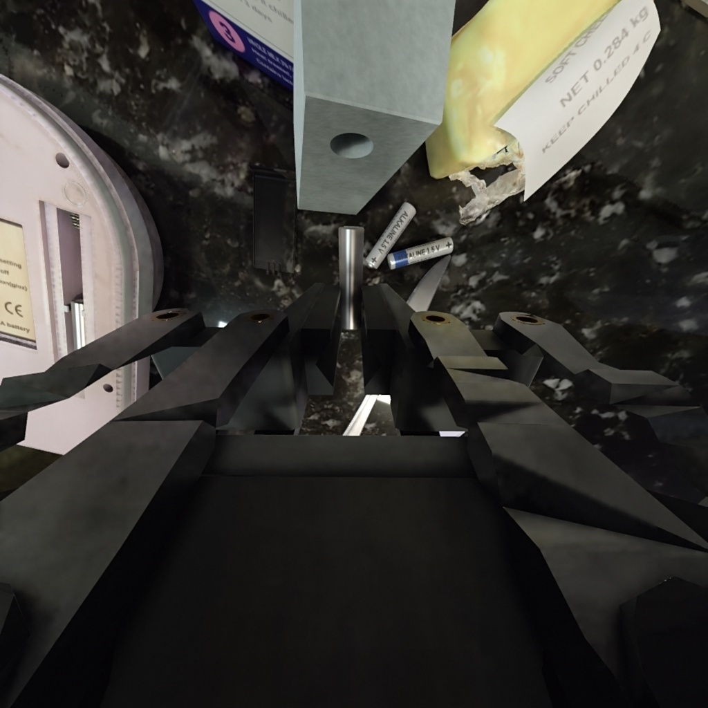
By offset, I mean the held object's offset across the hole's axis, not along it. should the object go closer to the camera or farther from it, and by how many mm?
closer to the camera, 6.7 mm
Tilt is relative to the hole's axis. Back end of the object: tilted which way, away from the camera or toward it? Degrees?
Away from the camera, 12°
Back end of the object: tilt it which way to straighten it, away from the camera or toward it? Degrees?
Toward the camera, 12°
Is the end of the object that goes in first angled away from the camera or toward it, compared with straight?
toward
